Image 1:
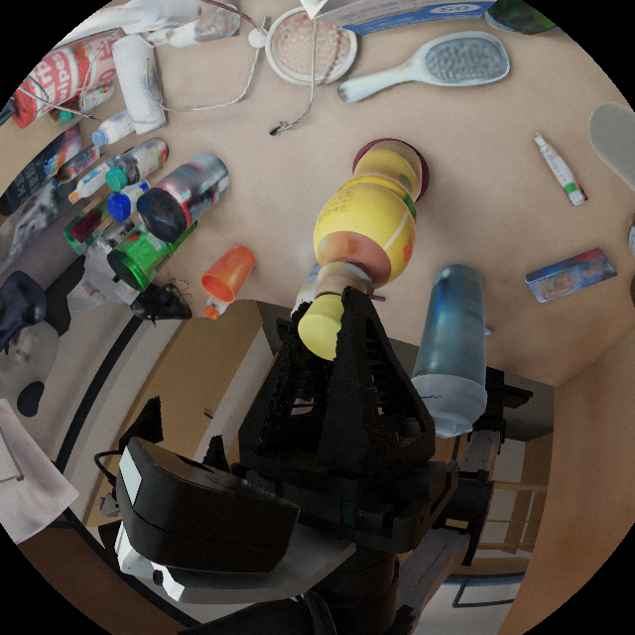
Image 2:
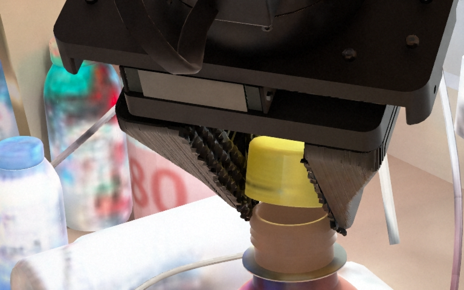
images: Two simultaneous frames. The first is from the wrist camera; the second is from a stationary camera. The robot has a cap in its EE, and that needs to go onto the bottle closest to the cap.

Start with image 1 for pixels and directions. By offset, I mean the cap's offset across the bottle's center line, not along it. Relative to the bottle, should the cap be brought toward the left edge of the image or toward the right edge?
It should be brought toward the left edge.
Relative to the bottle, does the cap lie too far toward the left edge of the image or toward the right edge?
It lies too far toward the right edge.
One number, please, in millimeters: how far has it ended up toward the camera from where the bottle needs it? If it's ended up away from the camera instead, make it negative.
-0.9 mm
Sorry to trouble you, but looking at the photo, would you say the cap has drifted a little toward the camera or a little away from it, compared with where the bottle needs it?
away
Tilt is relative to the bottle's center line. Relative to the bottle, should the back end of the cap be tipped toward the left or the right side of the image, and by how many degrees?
Toward the right side, 8 degrees
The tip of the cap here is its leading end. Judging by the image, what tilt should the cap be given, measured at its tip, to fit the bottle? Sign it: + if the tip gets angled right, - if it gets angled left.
-8°
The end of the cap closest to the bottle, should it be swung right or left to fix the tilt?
It should be swung left.
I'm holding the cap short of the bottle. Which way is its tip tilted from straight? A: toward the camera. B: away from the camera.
B
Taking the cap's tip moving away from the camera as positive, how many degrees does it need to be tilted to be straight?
-11°
